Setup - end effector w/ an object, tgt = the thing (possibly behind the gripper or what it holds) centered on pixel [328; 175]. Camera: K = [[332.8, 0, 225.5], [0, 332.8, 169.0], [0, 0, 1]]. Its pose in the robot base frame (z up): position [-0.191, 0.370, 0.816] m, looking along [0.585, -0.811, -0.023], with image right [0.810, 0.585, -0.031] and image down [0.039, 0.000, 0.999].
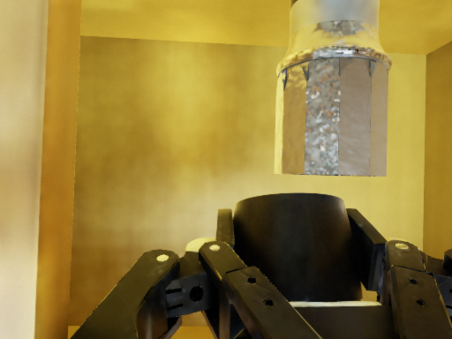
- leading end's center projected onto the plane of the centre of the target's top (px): (288, 174)
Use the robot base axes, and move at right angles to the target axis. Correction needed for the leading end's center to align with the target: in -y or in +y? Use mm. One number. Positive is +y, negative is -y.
14
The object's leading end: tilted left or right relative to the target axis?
left
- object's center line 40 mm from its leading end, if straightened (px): (285, 287)
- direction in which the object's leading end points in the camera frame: [-0.01, -0.96, 0.28]
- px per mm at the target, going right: 2.2
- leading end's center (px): (287, 203)
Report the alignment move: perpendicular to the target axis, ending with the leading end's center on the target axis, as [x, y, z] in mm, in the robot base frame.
[12.2, 13.6, 0.0]
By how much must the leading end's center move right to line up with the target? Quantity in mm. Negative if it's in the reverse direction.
18
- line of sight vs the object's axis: 80°
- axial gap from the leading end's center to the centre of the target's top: 14 mm
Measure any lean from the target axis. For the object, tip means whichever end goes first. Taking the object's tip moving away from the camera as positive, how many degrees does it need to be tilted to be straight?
-14°
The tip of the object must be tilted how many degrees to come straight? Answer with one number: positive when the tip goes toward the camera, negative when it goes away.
+14°
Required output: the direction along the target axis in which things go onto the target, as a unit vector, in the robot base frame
[0.00, 0.00, -1.00]
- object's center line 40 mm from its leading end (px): (293, 291)
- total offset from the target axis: 18 mm
